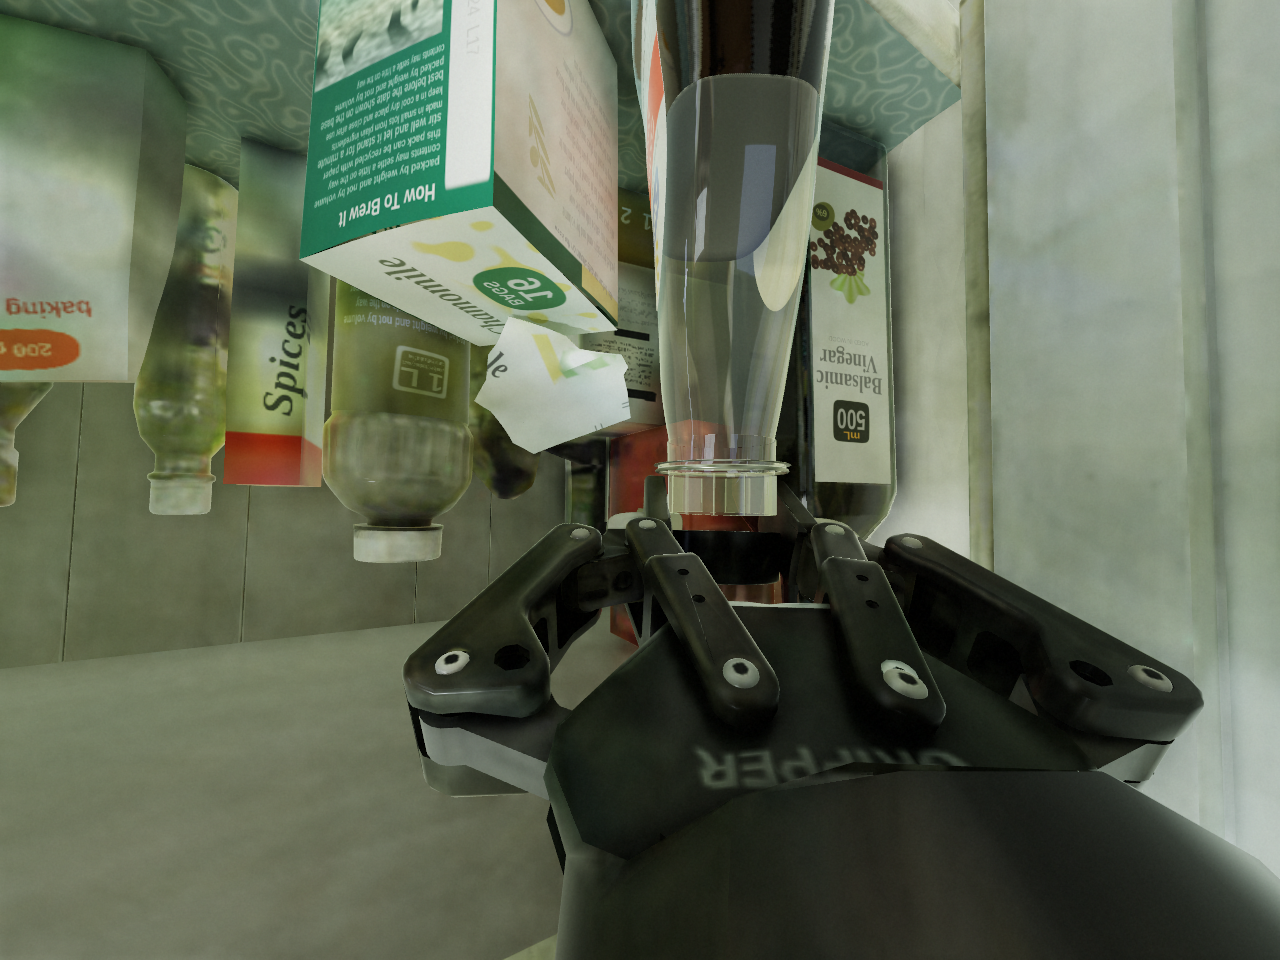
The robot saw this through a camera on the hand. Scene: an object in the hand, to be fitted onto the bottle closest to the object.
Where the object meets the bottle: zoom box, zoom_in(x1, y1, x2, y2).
zoom_in(590, 460, 820, 690)
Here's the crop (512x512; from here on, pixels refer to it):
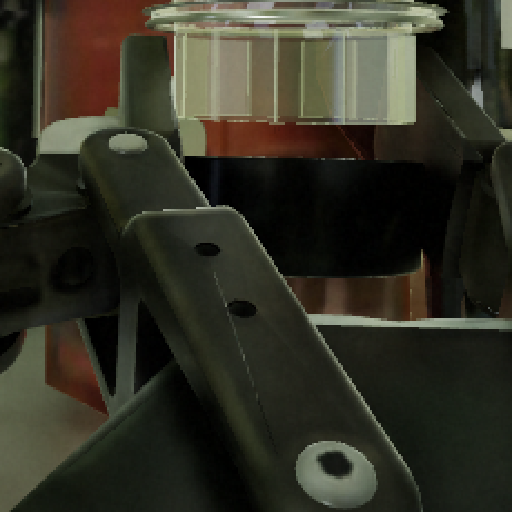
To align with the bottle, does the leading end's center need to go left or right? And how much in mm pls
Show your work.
Leading end at [286, 158], bottle at [289, 119]
Gap along the axis ≈ 6.3 mm
Pushed straight on, it lands at [286, 117]
Its miss has a component of 2.6 px left
Scale that way ≈ 6.77 px/mm
Offset = 2.6 / 6.77 = 0.4 mm
Answer: Right, 0.4 mm
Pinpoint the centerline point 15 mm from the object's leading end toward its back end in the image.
[285, 257]
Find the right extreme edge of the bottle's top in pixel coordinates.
[412, 122]
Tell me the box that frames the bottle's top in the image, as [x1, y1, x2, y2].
[172, 115, 412, 124]
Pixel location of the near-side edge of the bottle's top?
[289, 123]
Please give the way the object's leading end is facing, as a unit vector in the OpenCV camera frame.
[0.03, -0.99, 0.12]
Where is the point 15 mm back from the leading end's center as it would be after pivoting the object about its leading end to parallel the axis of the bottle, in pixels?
[285, 256]
